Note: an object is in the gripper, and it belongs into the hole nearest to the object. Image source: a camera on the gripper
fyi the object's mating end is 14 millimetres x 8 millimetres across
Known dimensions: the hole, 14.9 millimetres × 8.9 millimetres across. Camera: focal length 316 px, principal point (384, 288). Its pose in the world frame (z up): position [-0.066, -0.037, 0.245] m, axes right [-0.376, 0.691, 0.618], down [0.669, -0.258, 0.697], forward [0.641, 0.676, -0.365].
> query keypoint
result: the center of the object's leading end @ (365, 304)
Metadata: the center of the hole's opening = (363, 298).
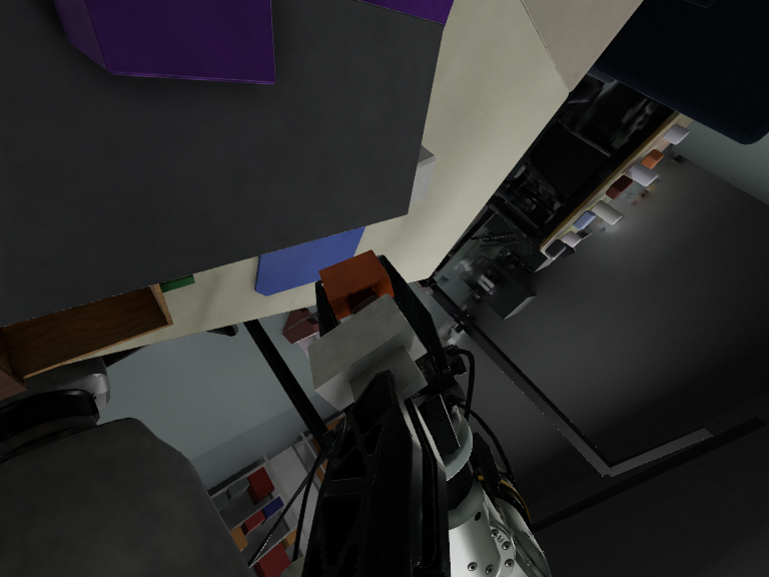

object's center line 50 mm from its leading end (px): (399, 373)
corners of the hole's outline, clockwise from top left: (345, 297), (375, 285), (380, 299), (351, 312)
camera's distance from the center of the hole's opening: 15.9 cm
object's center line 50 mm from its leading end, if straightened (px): (401, 384)
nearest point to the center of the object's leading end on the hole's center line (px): (364, 301)
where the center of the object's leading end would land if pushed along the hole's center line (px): (364, 302)
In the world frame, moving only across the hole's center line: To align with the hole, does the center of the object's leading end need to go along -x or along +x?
-x
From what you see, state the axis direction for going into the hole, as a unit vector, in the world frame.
[0.22, 0.44, -0.87]
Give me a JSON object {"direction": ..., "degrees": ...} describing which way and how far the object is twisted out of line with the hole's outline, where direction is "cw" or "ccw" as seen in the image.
{"direction": "ccw", "degrees": 14}
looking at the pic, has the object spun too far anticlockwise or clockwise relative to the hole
anticlockwise
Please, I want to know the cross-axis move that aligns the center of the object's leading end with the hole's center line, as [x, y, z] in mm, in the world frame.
[-1.9, -0.9, -0.9]
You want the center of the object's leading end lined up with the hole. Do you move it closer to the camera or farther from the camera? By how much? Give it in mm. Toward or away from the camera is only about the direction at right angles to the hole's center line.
closer, 2 mm
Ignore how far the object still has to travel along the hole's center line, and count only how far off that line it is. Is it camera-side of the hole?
No.
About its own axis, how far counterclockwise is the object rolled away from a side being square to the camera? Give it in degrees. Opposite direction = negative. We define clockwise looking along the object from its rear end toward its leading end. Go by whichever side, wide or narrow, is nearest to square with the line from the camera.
+10
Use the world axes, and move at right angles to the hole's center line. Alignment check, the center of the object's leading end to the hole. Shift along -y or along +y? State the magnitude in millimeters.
-y, 1 mm
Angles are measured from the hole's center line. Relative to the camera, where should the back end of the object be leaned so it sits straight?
Away from the camera
